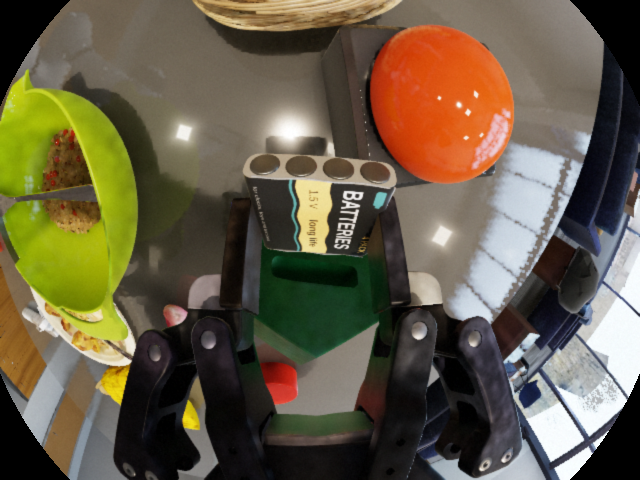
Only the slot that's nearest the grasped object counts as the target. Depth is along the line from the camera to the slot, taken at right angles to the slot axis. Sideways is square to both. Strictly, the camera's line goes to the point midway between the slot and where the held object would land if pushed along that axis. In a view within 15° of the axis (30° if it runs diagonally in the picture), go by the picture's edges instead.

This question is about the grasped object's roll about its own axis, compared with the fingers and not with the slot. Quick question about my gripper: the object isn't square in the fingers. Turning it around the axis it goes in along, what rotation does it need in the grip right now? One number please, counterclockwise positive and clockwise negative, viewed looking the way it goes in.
5°
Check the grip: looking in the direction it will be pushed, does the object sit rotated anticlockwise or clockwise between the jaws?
It sits rotated clockwise between the jaws.
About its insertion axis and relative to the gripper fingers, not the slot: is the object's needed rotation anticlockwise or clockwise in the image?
anticlockwise
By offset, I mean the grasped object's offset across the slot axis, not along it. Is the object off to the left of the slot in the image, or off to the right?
It's off to the left.
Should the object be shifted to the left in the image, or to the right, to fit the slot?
It should be shifted to the right.
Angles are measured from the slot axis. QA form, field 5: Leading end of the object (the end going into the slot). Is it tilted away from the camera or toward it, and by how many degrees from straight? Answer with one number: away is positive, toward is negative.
10°
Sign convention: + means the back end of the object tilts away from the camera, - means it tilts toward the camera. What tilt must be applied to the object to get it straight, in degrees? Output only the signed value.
+10
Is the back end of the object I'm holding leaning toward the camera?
Yes.
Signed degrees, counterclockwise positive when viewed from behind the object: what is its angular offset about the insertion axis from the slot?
-4
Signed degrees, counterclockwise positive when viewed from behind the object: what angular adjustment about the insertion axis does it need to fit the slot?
+4
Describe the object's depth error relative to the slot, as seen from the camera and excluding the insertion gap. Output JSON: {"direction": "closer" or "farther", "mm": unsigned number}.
{"direction": "closer", "mm": 2.9}
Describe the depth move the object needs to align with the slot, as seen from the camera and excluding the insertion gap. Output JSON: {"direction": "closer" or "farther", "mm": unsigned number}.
{"direction": "farther", "mm": 2.9}
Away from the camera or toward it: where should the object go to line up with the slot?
Away from it
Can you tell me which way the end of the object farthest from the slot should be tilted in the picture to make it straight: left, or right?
Right
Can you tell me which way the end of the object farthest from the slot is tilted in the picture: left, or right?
Left
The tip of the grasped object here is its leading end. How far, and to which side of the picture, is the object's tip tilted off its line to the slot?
11° to the right
